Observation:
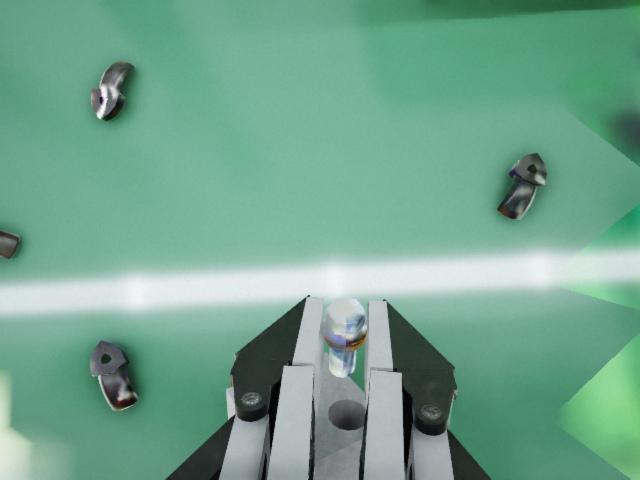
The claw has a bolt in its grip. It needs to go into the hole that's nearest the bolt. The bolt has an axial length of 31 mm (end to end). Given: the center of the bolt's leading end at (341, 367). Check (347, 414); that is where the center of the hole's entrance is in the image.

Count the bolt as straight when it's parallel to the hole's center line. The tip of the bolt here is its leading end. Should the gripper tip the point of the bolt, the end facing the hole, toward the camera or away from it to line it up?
Toward the camera

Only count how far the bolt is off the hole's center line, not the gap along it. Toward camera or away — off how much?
2 mm away from the camera.

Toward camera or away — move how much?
2 mm toward the camera.

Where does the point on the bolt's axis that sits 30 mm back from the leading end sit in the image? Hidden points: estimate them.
(345, 311)

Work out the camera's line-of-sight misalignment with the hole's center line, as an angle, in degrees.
44 deg

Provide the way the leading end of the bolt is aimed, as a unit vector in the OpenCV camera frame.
[-0.01, 0.78, 0.62]

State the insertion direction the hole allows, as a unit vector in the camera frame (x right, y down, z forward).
[-0.03, 0.90, 0.43]

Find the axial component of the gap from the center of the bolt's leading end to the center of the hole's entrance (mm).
21 mm

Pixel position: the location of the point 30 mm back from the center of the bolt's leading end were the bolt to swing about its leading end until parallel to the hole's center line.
(346, 299)

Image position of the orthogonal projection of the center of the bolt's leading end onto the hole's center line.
(351, 372)

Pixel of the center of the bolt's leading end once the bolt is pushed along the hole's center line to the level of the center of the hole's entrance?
(339, 409)
